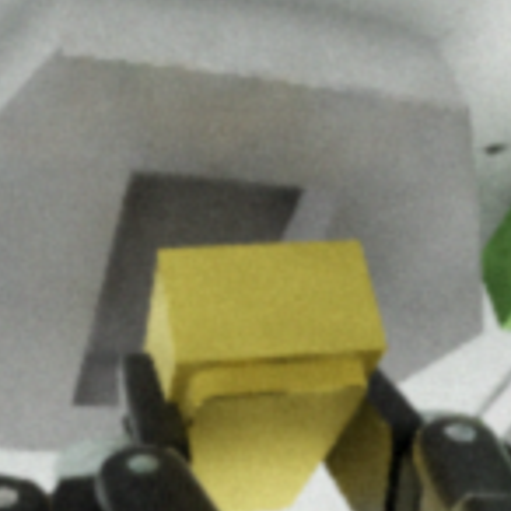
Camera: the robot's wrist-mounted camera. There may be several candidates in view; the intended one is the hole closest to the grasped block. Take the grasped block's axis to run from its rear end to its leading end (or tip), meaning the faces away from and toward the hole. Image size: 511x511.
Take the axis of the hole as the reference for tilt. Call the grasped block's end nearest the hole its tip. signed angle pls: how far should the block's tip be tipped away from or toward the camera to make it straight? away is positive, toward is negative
+9°
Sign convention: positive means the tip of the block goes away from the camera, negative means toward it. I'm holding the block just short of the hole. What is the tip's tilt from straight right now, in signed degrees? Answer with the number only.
-9
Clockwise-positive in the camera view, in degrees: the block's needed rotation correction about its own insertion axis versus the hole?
8°
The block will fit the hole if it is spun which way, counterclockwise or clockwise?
clockwise
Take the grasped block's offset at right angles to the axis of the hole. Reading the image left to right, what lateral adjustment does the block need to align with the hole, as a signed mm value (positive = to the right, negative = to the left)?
-6 mm
